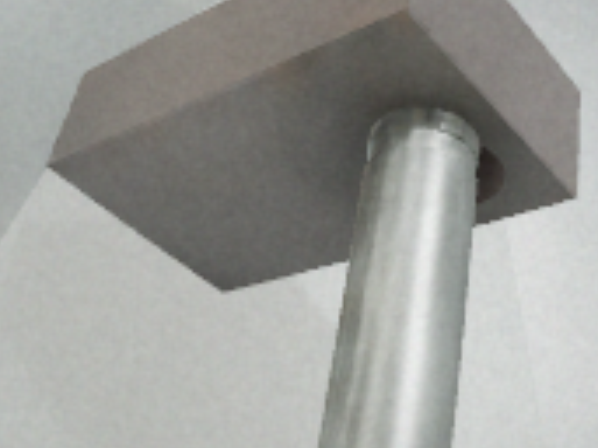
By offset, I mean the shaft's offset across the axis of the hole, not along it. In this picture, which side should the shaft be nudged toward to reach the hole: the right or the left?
It should be nudged toward the right.

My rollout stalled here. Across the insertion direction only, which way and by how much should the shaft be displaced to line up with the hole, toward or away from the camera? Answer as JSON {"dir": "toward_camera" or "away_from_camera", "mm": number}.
{"dir": "away_from_camera", "mm": 9.7}

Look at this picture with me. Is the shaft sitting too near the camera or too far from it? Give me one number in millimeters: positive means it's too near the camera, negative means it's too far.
+9.7 mm
